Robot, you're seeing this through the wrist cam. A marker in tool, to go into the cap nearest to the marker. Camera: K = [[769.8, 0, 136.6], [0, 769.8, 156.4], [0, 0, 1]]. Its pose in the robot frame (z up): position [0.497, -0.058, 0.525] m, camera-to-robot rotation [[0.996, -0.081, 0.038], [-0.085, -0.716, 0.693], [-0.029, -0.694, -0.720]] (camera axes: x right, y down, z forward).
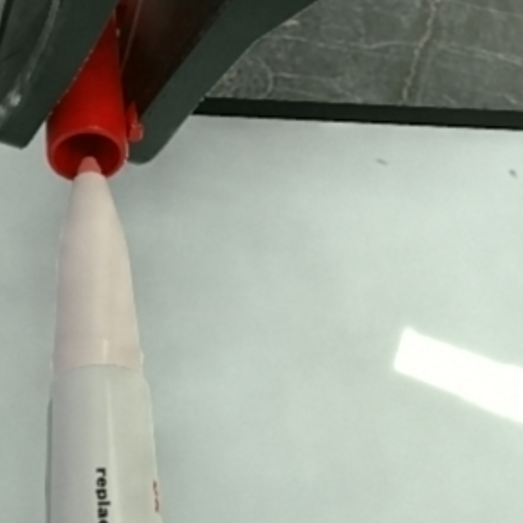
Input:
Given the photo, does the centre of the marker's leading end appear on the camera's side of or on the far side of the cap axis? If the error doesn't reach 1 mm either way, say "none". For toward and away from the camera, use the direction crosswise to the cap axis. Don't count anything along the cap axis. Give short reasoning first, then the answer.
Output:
Leading end at [89, 159], cap at [87, 156]
Gap along the axis ≈ 0.4 mm
Pushed straight in, it lands at [89, 157]
Its miss has a component of 1.0 px away from the camera
Scale that way ≈ 5.3 px/mm
Offset = 1.0 / 5.3 = 0.2 mm
Answer: none
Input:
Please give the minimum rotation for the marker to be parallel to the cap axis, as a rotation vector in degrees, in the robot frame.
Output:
[3, 0, 1]
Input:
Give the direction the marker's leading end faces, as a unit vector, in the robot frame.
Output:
[0.01, 1.00, -0.03]
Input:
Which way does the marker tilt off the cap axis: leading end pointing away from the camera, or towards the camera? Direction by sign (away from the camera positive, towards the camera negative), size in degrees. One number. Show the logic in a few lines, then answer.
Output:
Leading end at [89, 159]
30 mm back along its center line: [97, 366]
If it were straight, that would be at [102, 372]
The difference has a component of 6.6 px towards the camera
At about 4.75 px/mm, that's 6.6 / 4.75 = 1.4 mm
Its back end leans asin(1.4 / 30) = 3° that way, so its leading end points away from the camera
Answer: 3
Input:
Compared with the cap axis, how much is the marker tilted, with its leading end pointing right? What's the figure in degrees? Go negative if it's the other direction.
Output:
1
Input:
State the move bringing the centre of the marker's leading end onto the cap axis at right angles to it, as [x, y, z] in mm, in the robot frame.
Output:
[-0.3, 0.0, 0.2]
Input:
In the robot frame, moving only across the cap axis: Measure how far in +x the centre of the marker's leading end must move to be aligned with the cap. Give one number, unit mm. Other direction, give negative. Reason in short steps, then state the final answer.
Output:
Move right ≈ -0.3 mm, along [1.00, 0.00, -0.03]
Move away from the camera ≈ -0.2 mm, along [-0.03, 0.02, -1.00]
x: -0.3 × 1.0 + -0.2 × -0.03 = -0.3 mm
Answer: -0.3
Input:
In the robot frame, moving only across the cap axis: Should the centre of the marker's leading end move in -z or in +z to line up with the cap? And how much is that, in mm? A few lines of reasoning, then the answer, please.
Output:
Move right ≈ -0.3 mm, along [1.00, 0.00, -0.03]
Move away from the camera ≈ -0.2 mm, along [-0.03, 0.02, -1.00]
z: -0.3 × -0.03 + -0.2 × -1.0 = 0.2 mm
Answer: +z, 0.2 mm
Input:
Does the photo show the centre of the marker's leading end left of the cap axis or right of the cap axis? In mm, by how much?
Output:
right, 0.3 mm
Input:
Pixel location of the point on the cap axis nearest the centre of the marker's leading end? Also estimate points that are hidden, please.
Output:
[87, 158]
